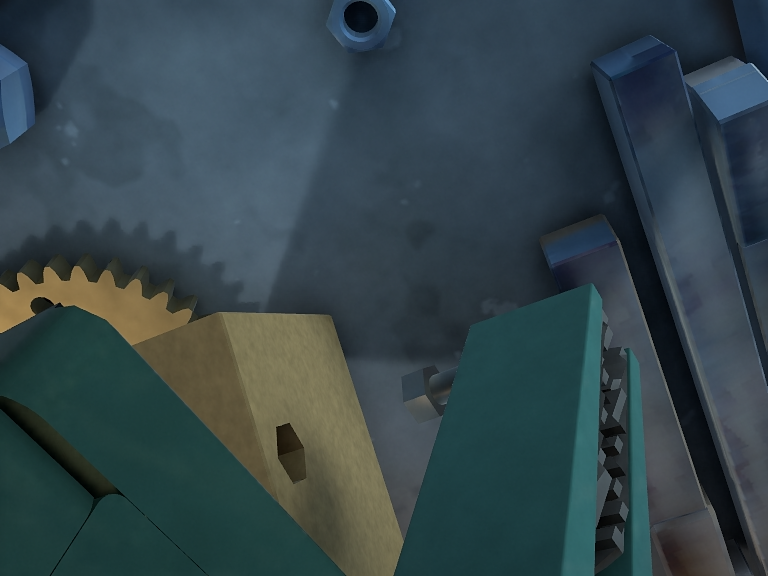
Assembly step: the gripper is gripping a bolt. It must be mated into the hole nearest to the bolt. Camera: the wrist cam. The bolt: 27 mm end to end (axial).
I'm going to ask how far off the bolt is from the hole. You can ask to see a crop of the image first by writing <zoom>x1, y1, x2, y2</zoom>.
<zoom>240, 270, 510, 540</zoom>
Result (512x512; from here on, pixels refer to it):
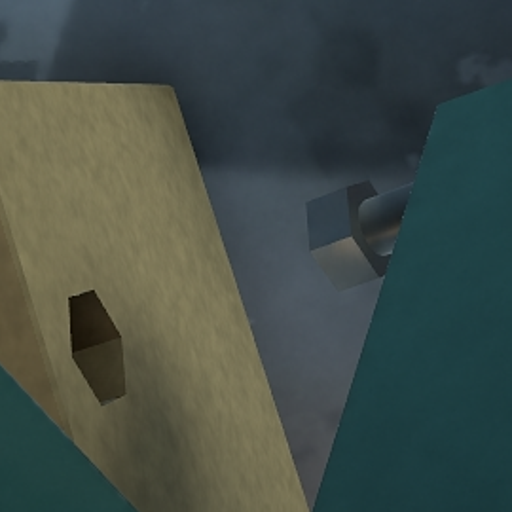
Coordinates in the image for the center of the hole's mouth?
(97,346)
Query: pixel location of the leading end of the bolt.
(333,242)
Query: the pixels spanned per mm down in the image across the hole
9.5
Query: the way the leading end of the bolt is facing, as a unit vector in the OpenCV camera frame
[-0.82, 0.37, 0.44]
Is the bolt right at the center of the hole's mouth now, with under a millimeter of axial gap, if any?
No
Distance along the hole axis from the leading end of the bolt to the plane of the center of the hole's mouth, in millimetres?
27.4 mm
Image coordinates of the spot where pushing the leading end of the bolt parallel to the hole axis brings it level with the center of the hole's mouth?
(103,318)
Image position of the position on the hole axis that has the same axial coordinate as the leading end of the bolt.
(332,270)
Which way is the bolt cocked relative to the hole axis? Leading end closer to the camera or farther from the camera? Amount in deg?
Farther, 12°
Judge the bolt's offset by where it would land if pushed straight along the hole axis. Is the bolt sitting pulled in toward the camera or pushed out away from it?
Pushed out away from the camera, 3.5 mm.
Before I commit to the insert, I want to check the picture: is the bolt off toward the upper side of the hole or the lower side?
It's off toward the upper side in the picture.
